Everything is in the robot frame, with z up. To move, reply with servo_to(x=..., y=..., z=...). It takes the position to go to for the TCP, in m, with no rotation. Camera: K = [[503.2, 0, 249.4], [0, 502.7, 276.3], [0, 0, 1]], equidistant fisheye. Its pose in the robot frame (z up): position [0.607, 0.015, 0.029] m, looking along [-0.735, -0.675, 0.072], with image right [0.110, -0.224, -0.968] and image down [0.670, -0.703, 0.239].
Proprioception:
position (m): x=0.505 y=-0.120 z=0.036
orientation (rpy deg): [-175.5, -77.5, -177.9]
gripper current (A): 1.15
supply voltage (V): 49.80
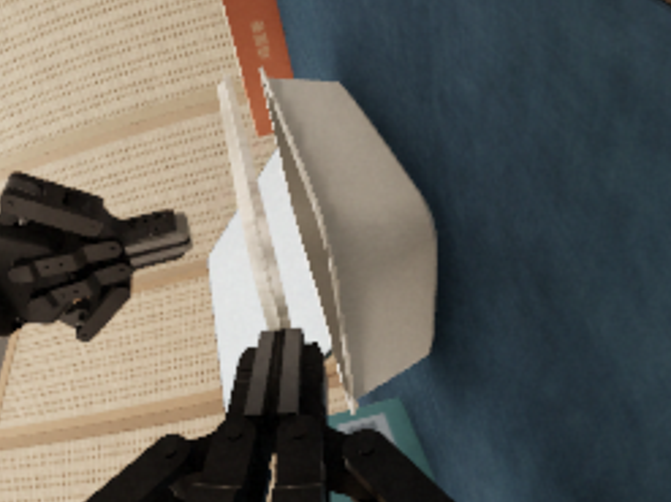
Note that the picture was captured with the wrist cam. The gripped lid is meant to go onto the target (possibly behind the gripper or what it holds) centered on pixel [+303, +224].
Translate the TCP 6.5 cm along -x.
servo_to(x=0.440, y=-0.120, z=0.036)
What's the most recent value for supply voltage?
49.80 V
